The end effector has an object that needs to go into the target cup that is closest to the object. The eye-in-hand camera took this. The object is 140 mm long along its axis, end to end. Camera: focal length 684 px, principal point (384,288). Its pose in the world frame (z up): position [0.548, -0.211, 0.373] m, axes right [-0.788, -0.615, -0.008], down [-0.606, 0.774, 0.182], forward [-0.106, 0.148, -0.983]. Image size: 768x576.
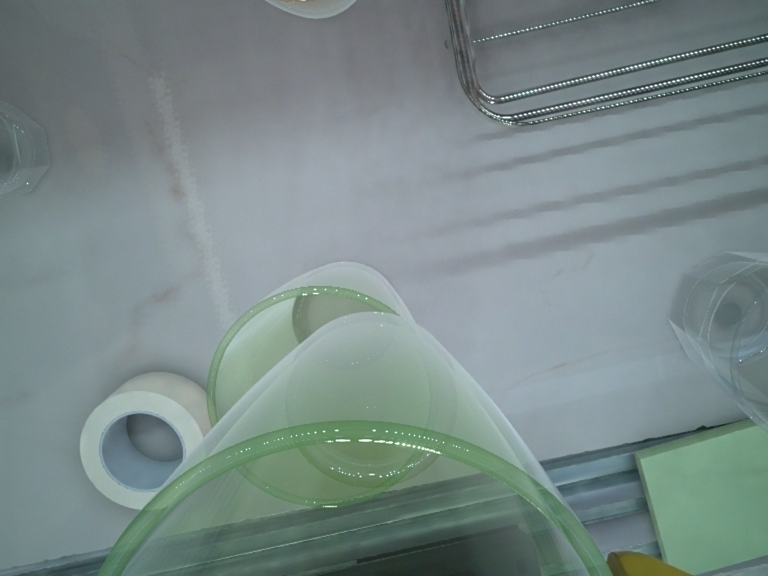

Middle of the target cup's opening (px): (322,401)
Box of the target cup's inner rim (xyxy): [214, 294, 431, 501]
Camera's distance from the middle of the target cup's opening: 24.8 cm
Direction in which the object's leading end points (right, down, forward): [0.00, -0.16, 0.99]
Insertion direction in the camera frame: [0.01, -0.18, 0.98]
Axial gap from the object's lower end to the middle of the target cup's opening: 4.2 mm
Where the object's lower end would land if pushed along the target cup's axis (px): (372,391)
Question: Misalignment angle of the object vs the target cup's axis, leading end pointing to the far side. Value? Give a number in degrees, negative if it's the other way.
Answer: 1
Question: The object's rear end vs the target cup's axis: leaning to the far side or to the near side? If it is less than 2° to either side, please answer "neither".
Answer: neither
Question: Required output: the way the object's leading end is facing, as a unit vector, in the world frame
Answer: [-0.01, 0.02, -1.00]
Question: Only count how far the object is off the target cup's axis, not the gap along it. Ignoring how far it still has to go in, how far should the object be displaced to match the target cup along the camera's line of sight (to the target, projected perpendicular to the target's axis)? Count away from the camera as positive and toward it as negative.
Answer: +6.9 mm
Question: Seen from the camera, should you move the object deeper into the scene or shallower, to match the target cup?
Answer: Deeper
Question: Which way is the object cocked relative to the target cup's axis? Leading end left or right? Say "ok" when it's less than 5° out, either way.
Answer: ok
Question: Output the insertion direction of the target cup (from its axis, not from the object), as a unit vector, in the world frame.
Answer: [0.00, 0.00, -1.00]
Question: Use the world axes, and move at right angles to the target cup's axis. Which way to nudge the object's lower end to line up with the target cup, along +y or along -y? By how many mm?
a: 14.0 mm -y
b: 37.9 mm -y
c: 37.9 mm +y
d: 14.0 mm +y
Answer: d
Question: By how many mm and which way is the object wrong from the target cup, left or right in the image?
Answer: 16.9 mm right
